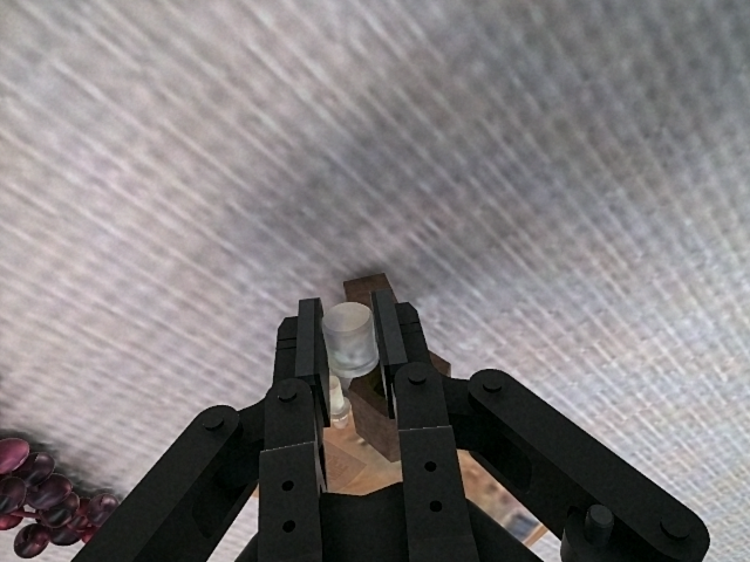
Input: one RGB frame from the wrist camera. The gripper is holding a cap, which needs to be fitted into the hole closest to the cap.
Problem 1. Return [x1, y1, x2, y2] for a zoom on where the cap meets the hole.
[210, 220, 470, 480]
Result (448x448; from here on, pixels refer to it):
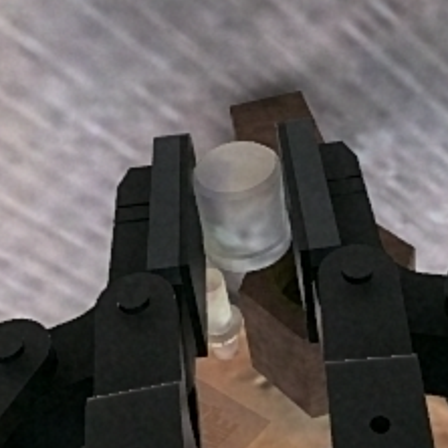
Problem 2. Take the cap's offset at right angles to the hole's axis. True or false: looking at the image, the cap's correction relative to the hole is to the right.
True
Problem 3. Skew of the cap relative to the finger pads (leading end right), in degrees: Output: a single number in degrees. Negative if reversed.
0
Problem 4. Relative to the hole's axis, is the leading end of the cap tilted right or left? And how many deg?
1° left
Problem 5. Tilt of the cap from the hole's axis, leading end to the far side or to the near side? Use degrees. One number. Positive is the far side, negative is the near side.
-4
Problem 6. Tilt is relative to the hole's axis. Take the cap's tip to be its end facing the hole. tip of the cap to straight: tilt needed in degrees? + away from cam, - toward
+4°
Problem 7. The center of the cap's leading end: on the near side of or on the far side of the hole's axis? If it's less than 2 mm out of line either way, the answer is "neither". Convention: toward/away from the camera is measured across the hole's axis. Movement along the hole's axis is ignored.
neither
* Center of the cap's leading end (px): x=247, y=241
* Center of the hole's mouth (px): x=327, y=267
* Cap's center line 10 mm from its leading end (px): x=241, y=201
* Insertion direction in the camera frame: [0.10, 0.78, 0.61]
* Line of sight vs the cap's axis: 48°
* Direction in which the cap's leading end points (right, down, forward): [0.09, 0.82, 0.56]
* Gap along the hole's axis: 1.13 cm
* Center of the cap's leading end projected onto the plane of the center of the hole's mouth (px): x=254, y=280
